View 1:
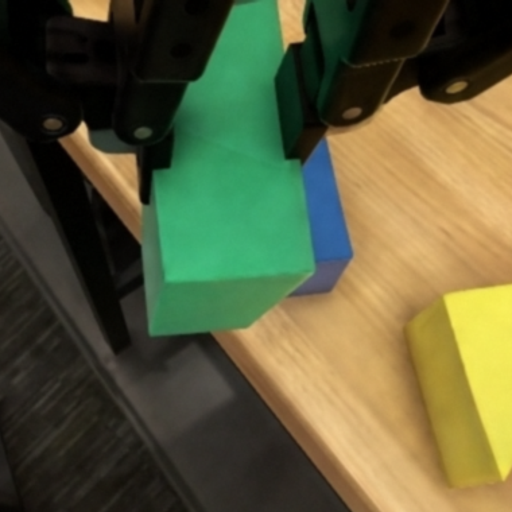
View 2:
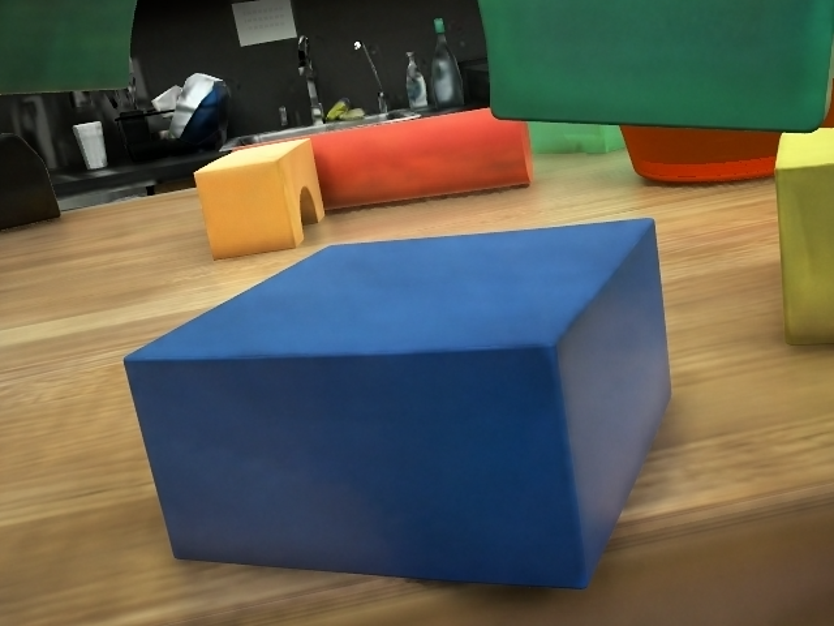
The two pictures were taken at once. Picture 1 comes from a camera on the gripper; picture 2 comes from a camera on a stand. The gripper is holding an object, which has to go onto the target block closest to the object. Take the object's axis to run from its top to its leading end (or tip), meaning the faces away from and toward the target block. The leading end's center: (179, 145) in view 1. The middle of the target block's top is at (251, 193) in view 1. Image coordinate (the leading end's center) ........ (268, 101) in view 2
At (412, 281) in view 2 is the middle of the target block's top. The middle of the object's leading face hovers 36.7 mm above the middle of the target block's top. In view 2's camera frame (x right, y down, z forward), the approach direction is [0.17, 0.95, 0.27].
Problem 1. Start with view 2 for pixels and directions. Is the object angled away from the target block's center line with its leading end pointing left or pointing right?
left
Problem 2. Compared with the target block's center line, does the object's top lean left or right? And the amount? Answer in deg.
right, 10.5 degrees
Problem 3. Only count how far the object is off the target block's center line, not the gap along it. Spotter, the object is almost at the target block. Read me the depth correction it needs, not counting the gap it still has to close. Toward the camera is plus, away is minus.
-26.3 mm
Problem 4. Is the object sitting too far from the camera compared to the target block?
No
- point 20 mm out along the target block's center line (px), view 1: (256, 166)
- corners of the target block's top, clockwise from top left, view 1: (158, 135), (322, 113), (356, 259), (174, 278)
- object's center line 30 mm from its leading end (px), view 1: (187, 101)
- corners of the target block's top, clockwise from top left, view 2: (113, 359), (328, 243), (659, 216), (557, 347)
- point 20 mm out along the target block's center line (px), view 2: (393, 171)
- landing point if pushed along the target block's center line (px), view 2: (317, 339)
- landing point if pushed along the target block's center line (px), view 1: (180, 196)
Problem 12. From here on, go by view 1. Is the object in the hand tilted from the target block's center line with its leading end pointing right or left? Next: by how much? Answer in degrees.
left, 6.7 degrees
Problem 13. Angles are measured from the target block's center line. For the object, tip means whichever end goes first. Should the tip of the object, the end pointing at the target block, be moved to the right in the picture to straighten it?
Yes
